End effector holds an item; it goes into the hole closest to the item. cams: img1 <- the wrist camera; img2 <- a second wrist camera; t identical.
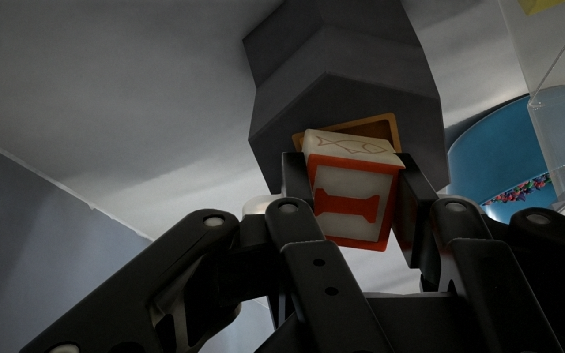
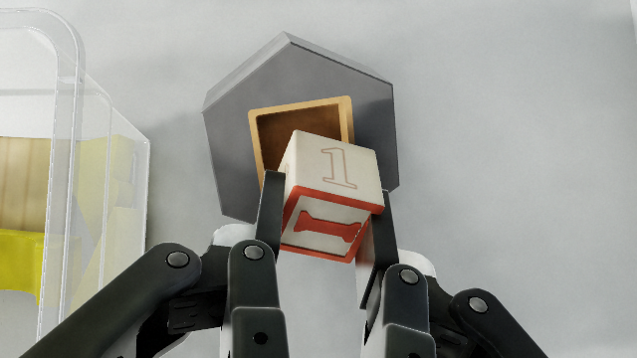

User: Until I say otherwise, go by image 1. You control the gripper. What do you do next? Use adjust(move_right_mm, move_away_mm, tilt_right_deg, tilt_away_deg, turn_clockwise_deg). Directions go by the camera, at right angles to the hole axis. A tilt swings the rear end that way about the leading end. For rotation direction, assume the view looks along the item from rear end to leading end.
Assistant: adjust(4.9, 3.8, -5, 20, -25)
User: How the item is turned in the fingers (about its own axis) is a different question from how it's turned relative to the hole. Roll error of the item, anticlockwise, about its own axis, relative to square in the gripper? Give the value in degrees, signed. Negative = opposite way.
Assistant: -7
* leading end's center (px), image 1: (339, 172)
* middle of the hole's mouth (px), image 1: (351, 163)
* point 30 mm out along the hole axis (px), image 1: (356, 217)
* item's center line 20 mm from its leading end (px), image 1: (345, 192)
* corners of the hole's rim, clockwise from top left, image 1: (297, 138), (388, 118), (402, 186), (320, 201)
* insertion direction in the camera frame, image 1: [0.05, -0.64, 0.76]
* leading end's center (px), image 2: (321, 169)
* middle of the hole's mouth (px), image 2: (305, 151)
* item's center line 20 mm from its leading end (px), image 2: (323, 207)
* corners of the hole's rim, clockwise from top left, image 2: (253, 115), (344, 102), (353, 184), (268, 198)
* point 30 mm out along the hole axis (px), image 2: (315, 180)
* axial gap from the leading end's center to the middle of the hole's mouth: 0.97 cm
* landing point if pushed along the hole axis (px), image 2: (317, 160)
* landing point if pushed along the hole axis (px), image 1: (338, 156)
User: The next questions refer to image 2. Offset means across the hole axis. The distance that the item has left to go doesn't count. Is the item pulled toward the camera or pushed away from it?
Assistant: pushed
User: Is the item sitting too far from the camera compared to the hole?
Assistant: Yes
